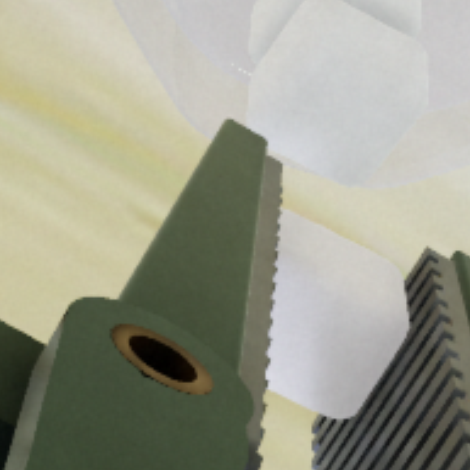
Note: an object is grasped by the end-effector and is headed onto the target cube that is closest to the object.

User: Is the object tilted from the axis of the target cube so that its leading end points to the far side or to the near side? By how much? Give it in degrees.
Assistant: far side, 23°
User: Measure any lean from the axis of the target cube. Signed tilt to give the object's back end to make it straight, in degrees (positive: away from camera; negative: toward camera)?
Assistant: +23°
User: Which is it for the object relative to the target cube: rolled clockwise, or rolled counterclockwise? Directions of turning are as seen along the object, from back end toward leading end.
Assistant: counterclockwise
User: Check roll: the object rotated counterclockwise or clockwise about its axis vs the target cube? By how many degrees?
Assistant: counterclockwise, 5°
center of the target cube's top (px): [335, 125]
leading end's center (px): [309, 282]
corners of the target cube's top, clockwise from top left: [314, 46], [431, 108], [356, 198], [242, 141]
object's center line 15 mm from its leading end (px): [307, 337]
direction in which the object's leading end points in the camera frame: [0.03, -0.29, 0.96]
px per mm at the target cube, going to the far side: 7.3
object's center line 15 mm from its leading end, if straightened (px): [303, 393]
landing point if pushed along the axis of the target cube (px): [318, 122]
